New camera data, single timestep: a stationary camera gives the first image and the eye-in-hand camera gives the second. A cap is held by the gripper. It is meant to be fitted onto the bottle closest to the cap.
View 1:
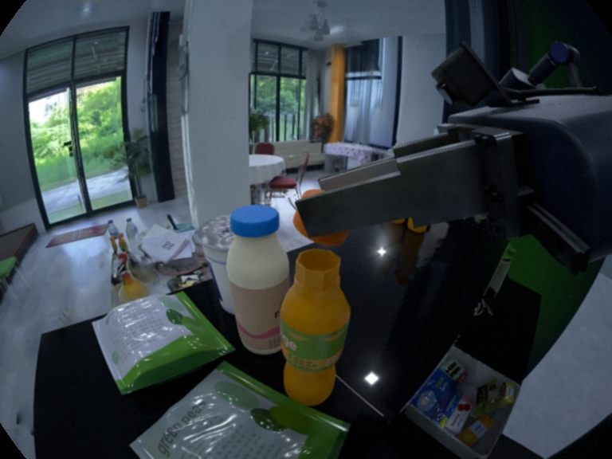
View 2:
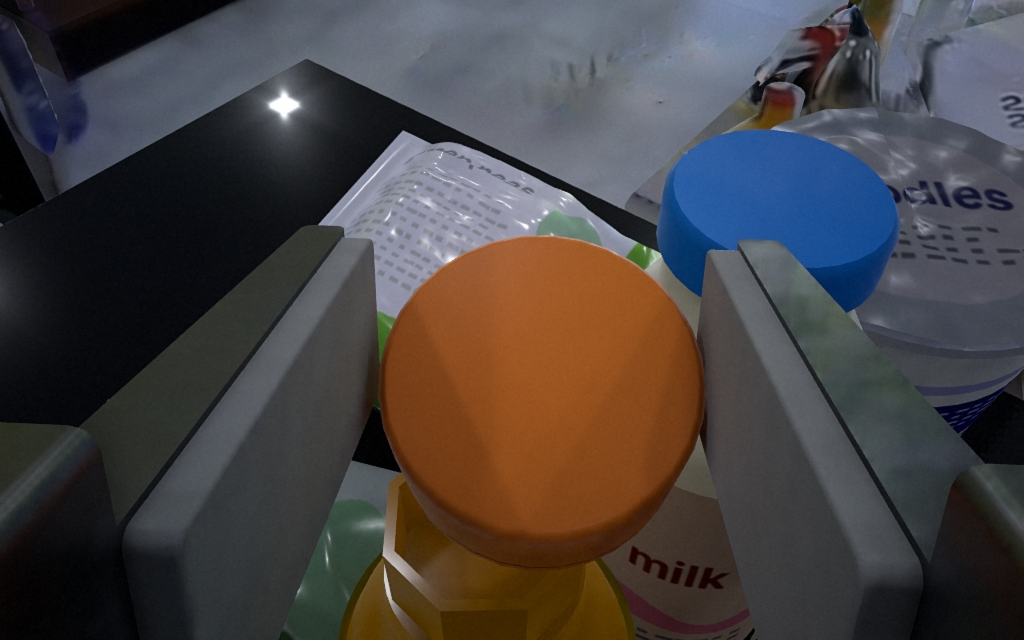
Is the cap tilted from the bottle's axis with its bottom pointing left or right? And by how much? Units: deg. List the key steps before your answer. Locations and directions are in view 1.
Bottom at (319, 228)
10 mm back along its center line: (325, 214)
If it were straight, that would be at (320, 212)
The difference has a component of 5.7 px right
At about 1.78 px/mm, that's 5.7 / 1.78 = 3.2 mm
Its top leans asin(3.2 / 10) = 19° that way, so its bottom points left
Answer: 19° left
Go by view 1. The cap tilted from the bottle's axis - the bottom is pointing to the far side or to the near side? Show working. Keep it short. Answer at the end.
Bottom at (319, 228)
10 mm back along its center line: (325, 214)
If it were straight, that would be at (320, 212)
The difference has a component of 0.5 px to the near side
At about 0.67 px/mm, that's 0.5 / 0.67 = 0.7 mm
Its top leans asin(0.7 / 10) = 4° that way, so its bottom points to the far side
Answer: far side
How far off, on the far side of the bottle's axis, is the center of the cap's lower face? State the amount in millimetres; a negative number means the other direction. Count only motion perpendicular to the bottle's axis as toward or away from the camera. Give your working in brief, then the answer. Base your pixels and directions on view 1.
View 1: bottom at (319, 228), bottle at (318, 259)
View 2: bottom at (539, 426), bottle at (483, 516)
Let g be the gap along the axis, d the offset away from view 1's camera, and s the offset to the right in view 1
s ≈ -0.9 mm
In view 1 it looks 18.0 mm out along the axis: 0.84 g + 0.54 d = 18.0
In view 2 it looks 6.7 mm across the axis (right is positive): 0.99 d + 0.11 s = 6.7
Solving: g = 17.0 mm, d = 6.9 mm
Answer: 6.9
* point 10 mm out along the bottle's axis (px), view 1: (319, 245)
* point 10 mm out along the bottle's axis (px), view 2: (482, 473)
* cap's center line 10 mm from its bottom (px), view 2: (540, 399)
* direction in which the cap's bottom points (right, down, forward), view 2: [0.02, 0.40, 0.92]
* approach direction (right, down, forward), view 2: [-0.01, 0.68, 0.73]
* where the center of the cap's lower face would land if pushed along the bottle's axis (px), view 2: (534, 503)
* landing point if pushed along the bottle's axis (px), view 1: (317, 253)
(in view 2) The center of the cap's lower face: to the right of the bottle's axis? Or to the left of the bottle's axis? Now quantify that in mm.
6.6 mm right
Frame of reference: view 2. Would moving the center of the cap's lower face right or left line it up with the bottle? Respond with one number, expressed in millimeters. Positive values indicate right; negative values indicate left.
-6.6
